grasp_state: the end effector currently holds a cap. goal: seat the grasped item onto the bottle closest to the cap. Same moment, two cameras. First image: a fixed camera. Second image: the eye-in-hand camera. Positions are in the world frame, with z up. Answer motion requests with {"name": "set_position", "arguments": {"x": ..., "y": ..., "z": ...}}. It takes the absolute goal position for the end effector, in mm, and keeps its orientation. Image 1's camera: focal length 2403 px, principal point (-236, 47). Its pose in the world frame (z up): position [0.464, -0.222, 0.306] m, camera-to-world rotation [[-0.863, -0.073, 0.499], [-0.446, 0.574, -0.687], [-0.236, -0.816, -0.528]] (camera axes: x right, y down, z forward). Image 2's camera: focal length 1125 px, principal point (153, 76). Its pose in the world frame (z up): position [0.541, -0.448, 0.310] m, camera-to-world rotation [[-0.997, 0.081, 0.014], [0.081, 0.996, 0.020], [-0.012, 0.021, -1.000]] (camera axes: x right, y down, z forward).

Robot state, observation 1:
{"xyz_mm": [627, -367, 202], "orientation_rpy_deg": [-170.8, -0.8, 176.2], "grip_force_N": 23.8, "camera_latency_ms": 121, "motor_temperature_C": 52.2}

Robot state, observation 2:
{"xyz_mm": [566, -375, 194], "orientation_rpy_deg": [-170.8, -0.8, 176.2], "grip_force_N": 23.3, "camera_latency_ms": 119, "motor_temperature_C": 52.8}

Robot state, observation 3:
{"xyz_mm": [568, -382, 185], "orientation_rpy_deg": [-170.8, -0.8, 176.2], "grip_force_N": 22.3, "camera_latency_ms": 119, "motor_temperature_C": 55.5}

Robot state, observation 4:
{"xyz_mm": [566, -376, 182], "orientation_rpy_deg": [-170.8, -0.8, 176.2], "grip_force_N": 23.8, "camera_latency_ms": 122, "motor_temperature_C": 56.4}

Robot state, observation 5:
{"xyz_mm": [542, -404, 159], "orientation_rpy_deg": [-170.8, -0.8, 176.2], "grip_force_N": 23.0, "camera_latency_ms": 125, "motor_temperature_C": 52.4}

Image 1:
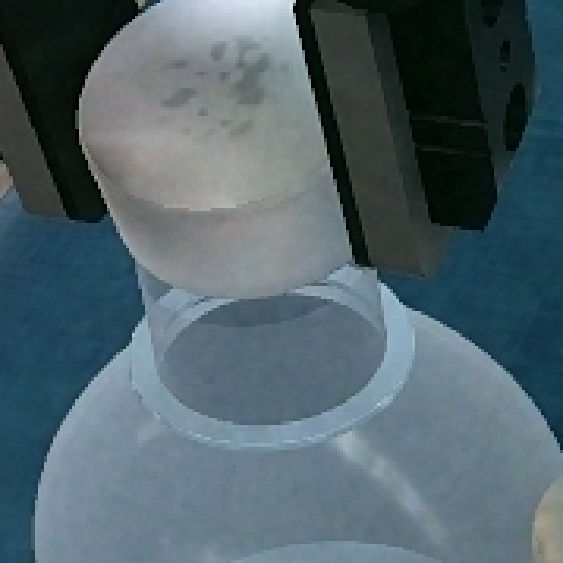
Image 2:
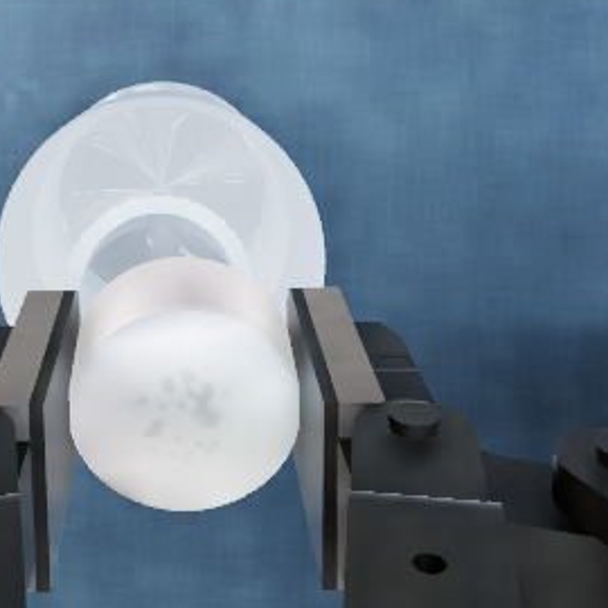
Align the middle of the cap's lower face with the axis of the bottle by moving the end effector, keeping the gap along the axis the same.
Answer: {"name": "set_position", "arguments": {"x": 545, "y": -408, "z": 159}}

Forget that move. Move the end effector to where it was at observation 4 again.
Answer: {"name": "set_position", "arguments": {"x": 566, "y": -376, "z": 182}}

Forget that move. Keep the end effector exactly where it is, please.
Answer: {"name": "set_position", "arguments": {"x": 542, "y": -404, "z": 159}}
